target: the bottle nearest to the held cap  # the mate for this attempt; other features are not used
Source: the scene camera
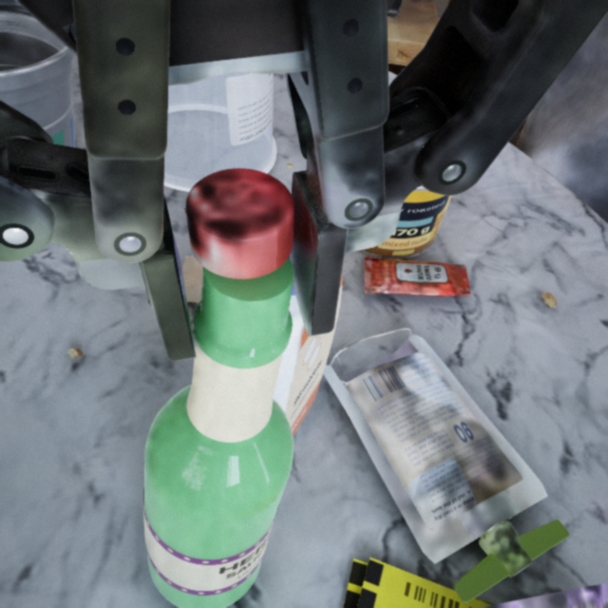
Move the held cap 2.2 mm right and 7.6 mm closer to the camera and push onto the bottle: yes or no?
No. Swing the held cap's back end 4 degrees right and 3 degrees farther from the camera, pivoting on its lower end. Then make that move, and push it straight on.
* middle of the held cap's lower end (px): (241, 241)
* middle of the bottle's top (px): (249, 267)
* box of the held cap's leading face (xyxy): [190, 207, 292, 279]
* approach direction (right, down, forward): [-0.13, 0.67, 0.73]
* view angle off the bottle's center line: 45 degrees
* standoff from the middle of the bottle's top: 1.1 mm
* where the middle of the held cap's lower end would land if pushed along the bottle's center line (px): (241, 244)
